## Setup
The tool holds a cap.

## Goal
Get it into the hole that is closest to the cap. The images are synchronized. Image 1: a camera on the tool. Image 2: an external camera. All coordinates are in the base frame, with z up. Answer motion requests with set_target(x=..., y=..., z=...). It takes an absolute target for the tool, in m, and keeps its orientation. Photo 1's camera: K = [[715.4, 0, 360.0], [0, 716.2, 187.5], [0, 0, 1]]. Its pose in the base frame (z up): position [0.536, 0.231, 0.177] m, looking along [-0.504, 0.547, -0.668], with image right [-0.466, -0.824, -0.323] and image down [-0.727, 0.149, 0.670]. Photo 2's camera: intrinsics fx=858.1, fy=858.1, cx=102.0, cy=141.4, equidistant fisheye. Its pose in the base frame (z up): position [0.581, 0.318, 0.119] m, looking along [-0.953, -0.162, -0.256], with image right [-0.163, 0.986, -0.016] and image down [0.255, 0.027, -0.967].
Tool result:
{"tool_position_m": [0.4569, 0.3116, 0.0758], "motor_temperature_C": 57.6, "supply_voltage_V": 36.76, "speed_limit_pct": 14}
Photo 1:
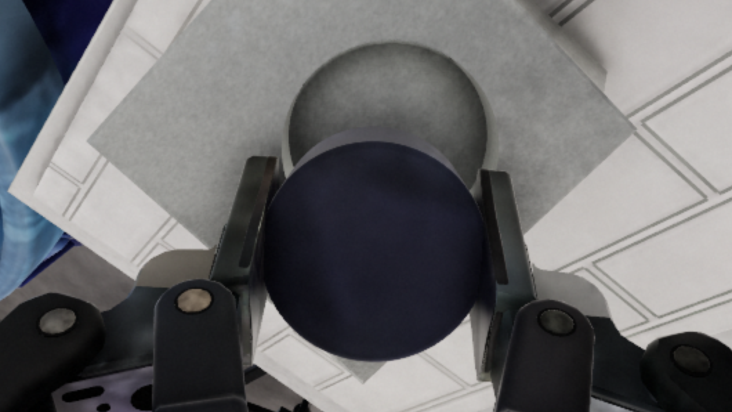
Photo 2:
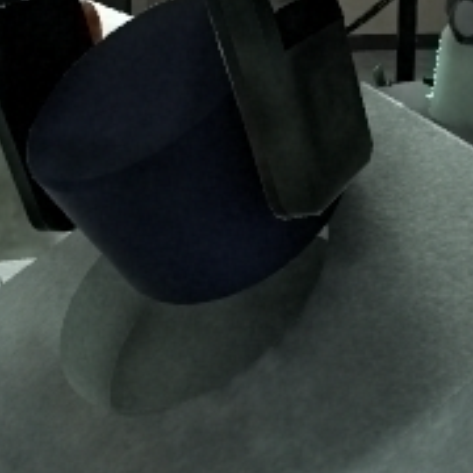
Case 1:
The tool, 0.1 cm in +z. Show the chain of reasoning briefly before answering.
Now at [0.4569, 0.3116, 0.0758]
Move by [0.0000, 0.0000, 0.0010]
x: 0.4569 + 0.0000 = 0.4569
y: 0.3116 + 0.0000 = 0.3116
z: 0.0758 + 0.0010 = 0.0768
Answer: set_target(x=0.4569, y=0.3116, z=0.0768)

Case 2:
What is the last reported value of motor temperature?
57.6 C

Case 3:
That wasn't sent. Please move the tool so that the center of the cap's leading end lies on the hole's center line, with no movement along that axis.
set_target(x=0.4681, y=0.3044, z=0.0671)
